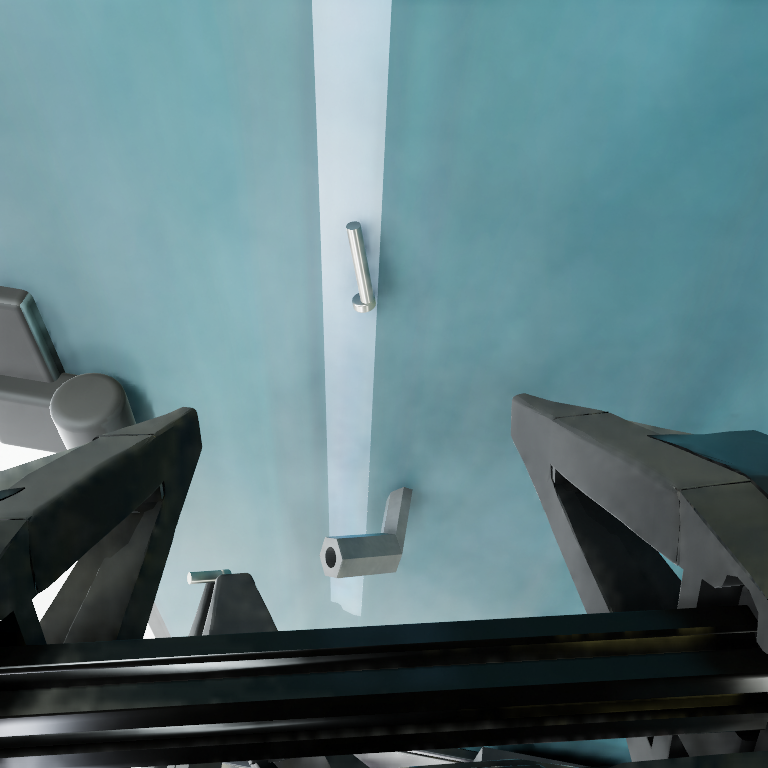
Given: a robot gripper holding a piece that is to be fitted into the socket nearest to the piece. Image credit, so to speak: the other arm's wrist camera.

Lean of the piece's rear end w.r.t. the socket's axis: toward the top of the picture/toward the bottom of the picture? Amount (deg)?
1° up

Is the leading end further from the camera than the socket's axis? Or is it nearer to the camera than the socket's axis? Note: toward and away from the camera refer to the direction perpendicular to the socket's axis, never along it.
Further

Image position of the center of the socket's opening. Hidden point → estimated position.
(330, 557)

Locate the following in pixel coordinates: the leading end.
(229, 579)

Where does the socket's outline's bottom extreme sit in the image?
(331, 568)

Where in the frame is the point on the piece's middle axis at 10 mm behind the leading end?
(201, 581)

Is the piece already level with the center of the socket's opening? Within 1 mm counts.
No

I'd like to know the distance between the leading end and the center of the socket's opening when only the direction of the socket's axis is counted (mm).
36.0

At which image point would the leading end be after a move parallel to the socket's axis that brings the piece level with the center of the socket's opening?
(319, 570)

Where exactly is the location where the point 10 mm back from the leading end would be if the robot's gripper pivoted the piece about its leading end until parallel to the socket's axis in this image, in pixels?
(201, 581)
